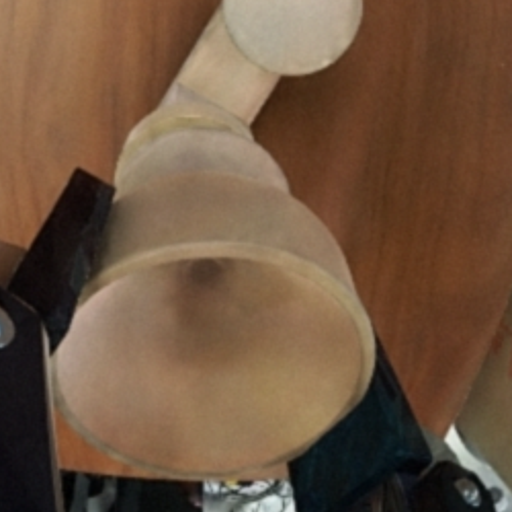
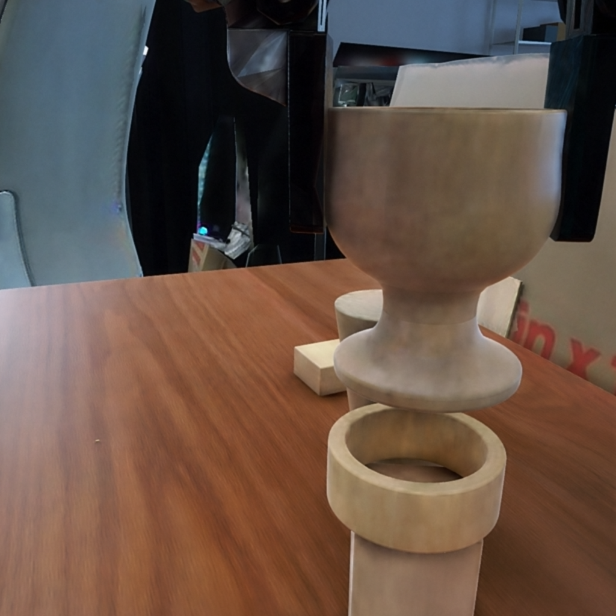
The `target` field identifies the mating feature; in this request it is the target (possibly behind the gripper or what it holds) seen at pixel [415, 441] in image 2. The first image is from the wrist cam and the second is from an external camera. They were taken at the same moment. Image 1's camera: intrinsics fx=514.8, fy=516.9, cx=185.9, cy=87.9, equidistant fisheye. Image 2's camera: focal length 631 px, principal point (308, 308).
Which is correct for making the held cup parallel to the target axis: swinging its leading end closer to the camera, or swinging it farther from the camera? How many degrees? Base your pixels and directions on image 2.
farther, 0.4°

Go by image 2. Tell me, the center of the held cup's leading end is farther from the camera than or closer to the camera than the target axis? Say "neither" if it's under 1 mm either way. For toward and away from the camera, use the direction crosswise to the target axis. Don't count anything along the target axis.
farther

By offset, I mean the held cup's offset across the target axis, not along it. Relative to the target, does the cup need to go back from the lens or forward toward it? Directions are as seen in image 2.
Forward toward the lens, 3.2 mm.

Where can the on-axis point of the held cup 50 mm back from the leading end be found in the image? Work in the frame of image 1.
(207, 352)

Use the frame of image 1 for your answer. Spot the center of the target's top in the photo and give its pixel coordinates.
(189, 190)

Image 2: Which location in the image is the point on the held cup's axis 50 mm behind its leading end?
(440, 147)

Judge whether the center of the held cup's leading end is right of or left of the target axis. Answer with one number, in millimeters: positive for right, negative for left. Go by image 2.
0.8

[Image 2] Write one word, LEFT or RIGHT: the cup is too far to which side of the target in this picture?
RIGHT

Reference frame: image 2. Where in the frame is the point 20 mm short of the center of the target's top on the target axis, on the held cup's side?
(421, 361)

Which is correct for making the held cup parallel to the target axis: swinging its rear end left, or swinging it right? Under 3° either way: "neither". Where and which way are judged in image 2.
neither

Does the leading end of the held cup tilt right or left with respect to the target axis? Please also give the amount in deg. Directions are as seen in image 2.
right, 0.5°

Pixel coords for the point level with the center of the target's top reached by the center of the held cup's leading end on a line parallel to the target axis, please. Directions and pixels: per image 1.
(199, 183)

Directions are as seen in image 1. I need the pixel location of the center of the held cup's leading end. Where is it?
(201, 209)

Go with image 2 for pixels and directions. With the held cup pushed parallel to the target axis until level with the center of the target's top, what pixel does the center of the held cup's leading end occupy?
(419, 434)

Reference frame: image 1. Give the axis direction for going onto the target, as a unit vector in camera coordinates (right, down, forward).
[0.00, -0.22, 0.98]

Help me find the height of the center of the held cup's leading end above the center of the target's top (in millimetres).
16.0 mm

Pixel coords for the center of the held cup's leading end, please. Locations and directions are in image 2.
(424, 372)

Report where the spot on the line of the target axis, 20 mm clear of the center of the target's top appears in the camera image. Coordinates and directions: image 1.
(190, 225)
